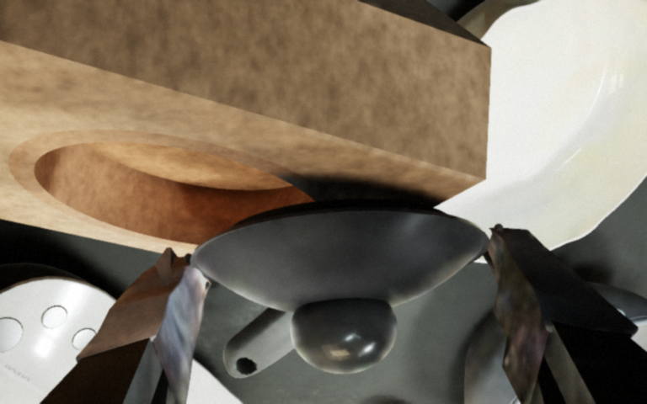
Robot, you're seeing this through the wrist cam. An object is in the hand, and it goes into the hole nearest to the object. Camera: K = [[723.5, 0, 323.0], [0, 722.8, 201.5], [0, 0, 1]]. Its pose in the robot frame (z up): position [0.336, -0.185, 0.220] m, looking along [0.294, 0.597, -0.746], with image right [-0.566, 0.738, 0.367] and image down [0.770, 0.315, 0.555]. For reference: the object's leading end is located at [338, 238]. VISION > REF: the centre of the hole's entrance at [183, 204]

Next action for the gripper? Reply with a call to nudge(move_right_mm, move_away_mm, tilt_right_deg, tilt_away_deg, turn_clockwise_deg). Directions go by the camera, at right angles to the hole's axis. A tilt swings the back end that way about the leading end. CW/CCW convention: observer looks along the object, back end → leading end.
nudge(-32.9, 10.7, -10, 1, 0)
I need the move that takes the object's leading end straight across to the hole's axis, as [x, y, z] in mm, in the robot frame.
[20.0, -21.1, -18.7]
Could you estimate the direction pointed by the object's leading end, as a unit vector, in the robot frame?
[-0.59, -0.14, -0.79]
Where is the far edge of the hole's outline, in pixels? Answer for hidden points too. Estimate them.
[189, 243]
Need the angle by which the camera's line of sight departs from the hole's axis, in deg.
72°
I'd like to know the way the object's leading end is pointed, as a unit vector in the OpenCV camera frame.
[-0.06, -0.94, 0.34]
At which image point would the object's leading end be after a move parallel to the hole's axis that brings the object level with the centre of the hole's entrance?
[341, 212]
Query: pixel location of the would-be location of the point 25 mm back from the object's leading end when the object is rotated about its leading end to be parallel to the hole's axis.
[323, 363]
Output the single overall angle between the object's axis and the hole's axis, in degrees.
10°
